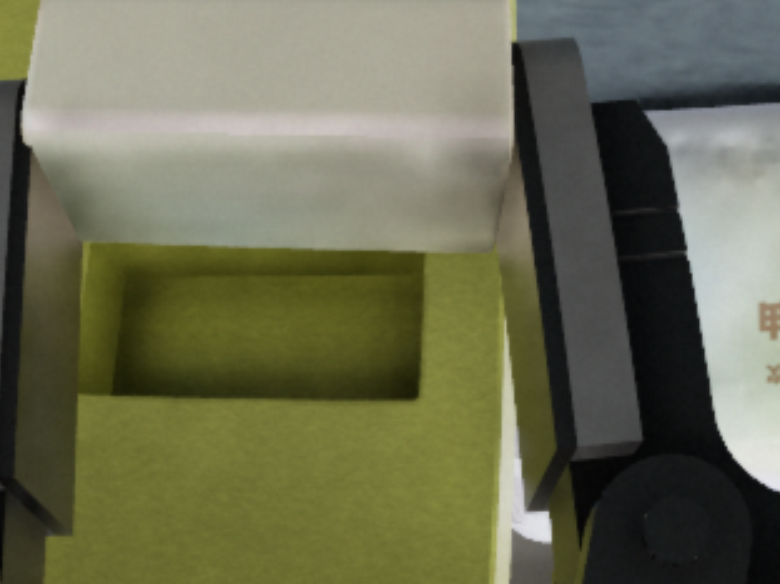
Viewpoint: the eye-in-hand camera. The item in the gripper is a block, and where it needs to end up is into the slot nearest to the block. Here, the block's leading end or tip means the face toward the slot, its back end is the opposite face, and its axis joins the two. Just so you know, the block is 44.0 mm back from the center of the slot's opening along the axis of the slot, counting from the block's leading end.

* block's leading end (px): x=287, y=181
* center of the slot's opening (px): x=246, y=317
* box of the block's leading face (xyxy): [78, 108, 493, 258]
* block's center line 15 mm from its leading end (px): x=276, y=111
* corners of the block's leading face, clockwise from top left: x=96, y=108, x=491, y=115, x=493, y=258, x=78, y=246
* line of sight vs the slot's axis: 23°
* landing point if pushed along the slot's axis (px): x=362, y=317
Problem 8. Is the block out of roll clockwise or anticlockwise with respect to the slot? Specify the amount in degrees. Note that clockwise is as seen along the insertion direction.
1° anticlockwise
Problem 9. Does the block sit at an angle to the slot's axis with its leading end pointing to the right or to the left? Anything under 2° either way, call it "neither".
left
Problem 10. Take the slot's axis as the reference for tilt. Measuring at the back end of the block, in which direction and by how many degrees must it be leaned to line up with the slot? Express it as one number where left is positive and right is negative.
+9°
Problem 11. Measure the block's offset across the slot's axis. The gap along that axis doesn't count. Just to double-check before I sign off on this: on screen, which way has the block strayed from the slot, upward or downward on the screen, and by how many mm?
Downward, 2 mm
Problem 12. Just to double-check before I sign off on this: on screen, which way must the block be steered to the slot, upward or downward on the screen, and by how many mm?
Upward, 2 mm
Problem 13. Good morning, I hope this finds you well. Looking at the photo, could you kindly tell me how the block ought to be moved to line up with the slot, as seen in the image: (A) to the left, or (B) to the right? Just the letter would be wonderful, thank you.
A
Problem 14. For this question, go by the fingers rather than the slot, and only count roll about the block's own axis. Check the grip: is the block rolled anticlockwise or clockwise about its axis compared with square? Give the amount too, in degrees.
6° clockwise
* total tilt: 9°
